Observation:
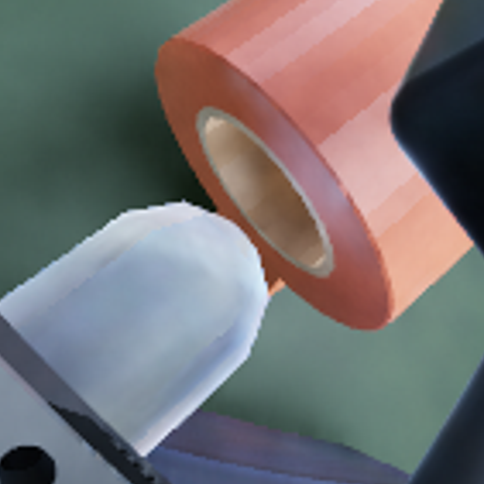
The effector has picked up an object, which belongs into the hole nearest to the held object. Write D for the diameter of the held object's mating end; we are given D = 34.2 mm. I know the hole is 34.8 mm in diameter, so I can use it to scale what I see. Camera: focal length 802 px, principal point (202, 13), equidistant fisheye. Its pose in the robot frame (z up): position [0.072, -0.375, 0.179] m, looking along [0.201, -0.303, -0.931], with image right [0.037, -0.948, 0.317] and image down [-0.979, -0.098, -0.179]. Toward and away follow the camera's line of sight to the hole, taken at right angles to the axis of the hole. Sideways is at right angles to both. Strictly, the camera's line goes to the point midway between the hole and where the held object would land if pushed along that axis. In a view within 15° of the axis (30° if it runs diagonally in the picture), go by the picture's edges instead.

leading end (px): (239, 238)
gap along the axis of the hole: 9.5 mm
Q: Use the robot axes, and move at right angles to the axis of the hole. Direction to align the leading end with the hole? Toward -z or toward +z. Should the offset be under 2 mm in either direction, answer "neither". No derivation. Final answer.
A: -z
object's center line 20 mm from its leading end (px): (156, 308)
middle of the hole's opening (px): (262, 194)
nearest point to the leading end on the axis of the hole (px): (223, 223)
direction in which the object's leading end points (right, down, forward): [0.75, -0.55, 0.37]
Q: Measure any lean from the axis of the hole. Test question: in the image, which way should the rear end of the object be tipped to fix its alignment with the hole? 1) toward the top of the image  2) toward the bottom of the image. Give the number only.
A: 1
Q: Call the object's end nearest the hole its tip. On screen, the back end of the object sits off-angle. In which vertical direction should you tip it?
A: Up
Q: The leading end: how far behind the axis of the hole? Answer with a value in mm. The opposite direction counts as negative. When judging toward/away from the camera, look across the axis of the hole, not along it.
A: -2.7
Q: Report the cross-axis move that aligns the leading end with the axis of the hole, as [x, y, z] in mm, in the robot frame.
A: [2.5, 1.9, -3.7]
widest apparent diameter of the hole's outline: 183 px
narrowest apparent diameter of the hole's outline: 55 px
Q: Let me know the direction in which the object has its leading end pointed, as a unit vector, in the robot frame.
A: [0.64, -0.76, 0.00]
